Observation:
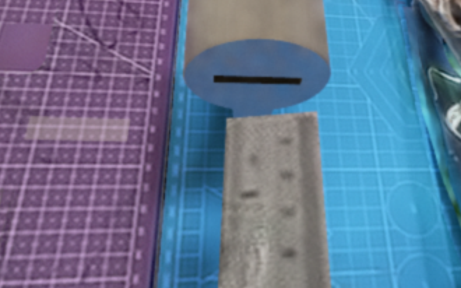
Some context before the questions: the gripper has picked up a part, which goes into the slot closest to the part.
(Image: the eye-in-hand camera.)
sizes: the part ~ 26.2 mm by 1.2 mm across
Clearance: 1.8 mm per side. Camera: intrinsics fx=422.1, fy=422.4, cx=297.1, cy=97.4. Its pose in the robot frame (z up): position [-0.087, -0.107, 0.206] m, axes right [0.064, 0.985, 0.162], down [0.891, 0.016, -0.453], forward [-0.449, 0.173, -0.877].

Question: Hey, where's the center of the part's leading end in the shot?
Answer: (271, 115)
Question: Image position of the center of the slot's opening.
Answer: (258, 80)
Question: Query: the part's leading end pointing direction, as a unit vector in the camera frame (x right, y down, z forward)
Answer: [-0.04, -0.85, 0.53]
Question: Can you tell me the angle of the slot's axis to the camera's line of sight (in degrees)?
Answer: 61°
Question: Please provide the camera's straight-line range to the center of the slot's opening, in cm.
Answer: 14.4 cm
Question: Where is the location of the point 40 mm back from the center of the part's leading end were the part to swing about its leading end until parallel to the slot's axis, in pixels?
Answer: (277, 264)
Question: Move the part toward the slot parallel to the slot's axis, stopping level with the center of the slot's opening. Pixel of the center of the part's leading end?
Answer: (269, 56)
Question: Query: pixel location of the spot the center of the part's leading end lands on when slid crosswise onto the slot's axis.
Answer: (259, 135)
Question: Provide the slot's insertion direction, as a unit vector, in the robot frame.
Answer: [-1.00, 0.00, 0.00]
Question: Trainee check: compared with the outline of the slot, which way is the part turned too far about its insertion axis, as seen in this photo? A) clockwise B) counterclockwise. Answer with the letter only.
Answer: B
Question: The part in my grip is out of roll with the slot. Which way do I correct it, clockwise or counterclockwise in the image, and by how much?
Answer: Clockwise, by 14°.
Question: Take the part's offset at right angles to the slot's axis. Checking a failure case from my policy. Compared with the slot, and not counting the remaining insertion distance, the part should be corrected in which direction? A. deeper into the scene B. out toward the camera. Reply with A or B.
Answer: A
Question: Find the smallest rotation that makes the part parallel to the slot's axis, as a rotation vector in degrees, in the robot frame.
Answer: [0, 5, 2]
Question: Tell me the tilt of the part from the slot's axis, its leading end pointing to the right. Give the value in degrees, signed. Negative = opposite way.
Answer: +1
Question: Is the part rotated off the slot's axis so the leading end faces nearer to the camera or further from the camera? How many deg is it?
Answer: further, 5°
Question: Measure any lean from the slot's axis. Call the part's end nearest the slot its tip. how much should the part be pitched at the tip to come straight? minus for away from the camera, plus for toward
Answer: +5°
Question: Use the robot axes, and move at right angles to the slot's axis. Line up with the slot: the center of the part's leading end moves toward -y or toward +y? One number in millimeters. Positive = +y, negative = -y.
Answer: -2.3
